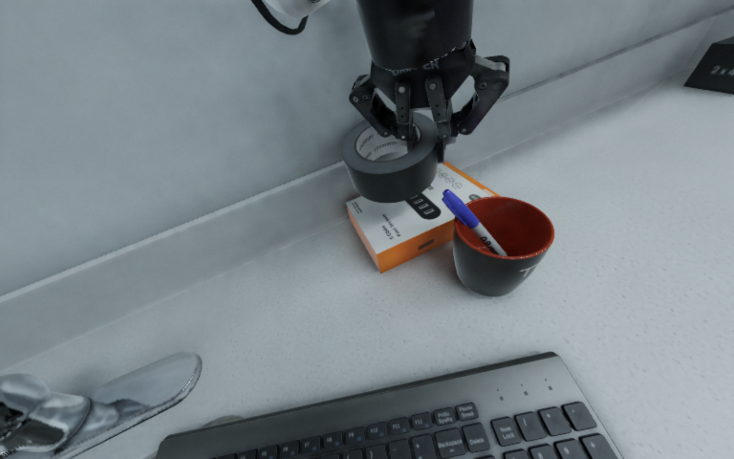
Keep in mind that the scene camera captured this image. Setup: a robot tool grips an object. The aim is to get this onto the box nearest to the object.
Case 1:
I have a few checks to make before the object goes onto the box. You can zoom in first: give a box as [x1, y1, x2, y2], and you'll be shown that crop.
[250, 20, 590, 360]
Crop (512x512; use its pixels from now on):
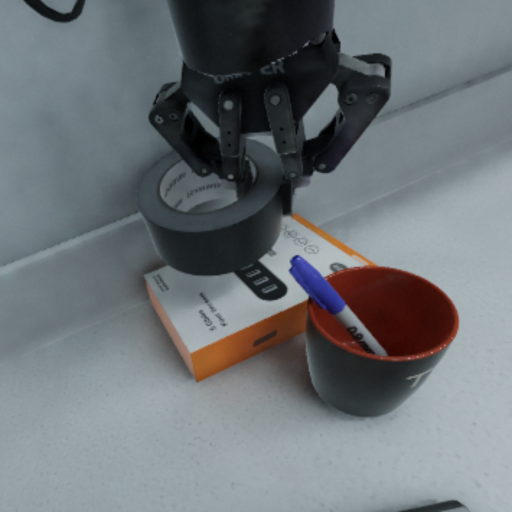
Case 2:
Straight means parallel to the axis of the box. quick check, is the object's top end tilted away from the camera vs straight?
no
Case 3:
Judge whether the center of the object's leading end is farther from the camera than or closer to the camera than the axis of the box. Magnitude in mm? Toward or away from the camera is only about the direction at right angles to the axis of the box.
Unclear from this view: probably between 2.0 mm closer and 8.0 mm farther. I'd look again from closer, or from another side.
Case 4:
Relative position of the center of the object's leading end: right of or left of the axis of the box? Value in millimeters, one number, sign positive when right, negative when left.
-29.9
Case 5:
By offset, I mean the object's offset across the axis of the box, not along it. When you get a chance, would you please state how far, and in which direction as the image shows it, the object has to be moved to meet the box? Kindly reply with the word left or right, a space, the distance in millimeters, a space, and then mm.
right 29.9 mm
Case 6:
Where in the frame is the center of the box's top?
(251, 271)
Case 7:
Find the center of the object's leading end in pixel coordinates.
(215, 226)
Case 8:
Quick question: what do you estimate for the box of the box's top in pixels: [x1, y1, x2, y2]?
[142, 212, 380, 353]
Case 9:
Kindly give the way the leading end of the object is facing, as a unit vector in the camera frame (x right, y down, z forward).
[0.23, 0.54, 0.81]
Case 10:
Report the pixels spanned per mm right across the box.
1.0
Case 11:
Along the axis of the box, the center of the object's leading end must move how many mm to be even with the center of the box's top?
53.7 mm
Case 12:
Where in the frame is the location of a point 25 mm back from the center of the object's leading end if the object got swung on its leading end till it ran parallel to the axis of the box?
(212, 201)
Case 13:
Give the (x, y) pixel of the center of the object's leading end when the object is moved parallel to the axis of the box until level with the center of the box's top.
(221, 272)
